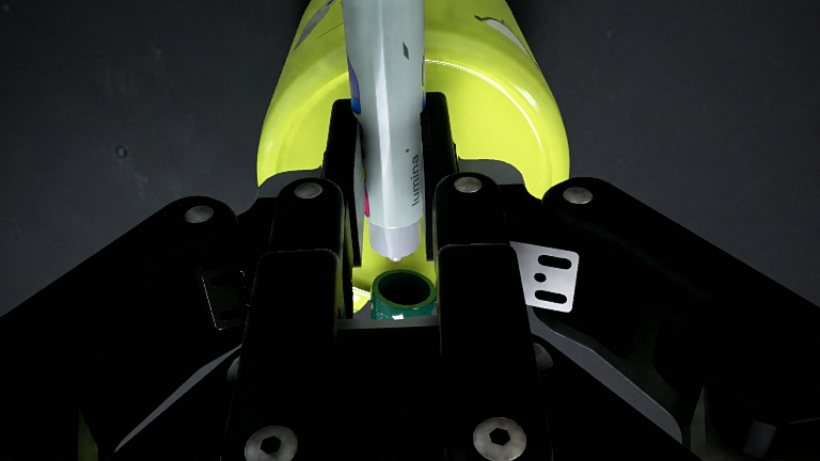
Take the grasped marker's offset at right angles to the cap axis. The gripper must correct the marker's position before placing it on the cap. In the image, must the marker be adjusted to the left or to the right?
To the right

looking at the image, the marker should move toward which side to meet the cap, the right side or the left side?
the right side

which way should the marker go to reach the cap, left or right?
right

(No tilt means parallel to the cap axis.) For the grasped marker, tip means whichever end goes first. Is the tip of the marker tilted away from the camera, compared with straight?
Yes

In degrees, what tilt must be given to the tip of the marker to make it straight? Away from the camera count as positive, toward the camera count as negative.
-12°

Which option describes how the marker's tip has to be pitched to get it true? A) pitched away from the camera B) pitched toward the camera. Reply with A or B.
B

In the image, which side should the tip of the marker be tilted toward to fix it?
Left

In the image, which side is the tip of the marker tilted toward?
Right

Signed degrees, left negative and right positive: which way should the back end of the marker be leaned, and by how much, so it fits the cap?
+7°

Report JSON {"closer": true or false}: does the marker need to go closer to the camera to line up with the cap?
{"closer": false}

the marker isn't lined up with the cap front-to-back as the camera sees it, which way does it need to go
back, away from the camera

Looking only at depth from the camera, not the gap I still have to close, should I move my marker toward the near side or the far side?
Toward the far side.
